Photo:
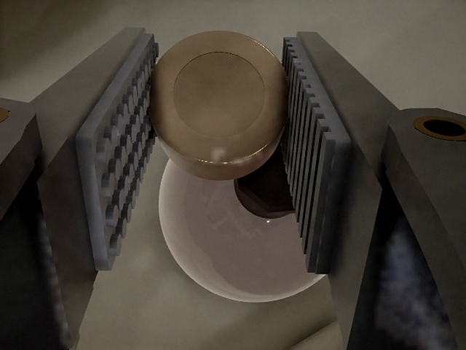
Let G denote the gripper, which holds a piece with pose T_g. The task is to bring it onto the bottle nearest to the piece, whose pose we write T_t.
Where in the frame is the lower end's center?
(219, 119)

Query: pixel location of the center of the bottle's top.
(281, 165)

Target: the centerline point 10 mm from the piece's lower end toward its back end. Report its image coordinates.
(219, 102)

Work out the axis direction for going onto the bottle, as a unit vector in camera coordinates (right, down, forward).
[-0.02, 0.16, 0.99]

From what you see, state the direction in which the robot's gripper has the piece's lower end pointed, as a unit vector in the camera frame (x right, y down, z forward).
[-0.02, 0.24, 0.97]

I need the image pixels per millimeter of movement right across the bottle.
4.1

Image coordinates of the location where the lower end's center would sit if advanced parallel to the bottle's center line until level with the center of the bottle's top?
(219, 128)

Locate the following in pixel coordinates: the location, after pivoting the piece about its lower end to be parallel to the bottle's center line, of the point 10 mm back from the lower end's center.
(219, 106)

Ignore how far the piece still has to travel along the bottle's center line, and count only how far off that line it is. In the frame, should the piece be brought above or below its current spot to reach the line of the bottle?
Below

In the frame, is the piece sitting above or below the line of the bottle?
Above

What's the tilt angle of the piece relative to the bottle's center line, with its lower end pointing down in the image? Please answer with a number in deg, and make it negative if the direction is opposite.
4.4

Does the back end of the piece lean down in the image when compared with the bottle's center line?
no
